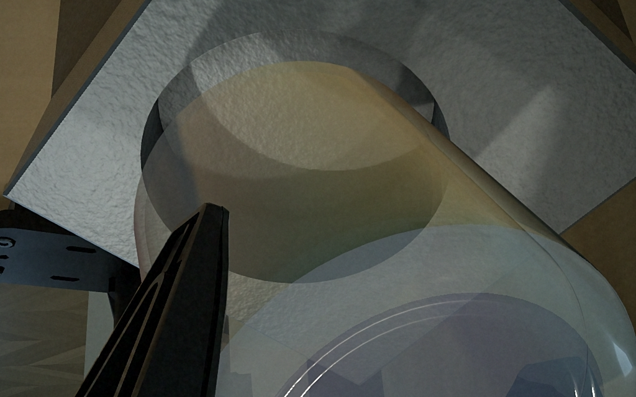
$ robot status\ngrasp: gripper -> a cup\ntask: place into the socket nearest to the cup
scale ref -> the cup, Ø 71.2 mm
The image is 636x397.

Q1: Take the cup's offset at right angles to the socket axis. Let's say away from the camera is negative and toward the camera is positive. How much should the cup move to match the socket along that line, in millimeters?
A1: -0.8 mm
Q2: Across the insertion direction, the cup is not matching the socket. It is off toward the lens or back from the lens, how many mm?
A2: Toward the lens, 0.8 mm.
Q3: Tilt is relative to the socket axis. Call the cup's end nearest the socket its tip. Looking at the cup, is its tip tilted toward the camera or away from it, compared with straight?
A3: away
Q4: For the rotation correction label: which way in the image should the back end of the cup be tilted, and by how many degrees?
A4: Left, 13°
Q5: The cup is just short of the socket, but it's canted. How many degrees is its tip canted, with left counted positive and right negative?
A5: +13°
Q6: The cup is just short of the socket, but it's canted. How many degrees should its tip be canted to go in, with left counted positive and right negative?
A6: -13°
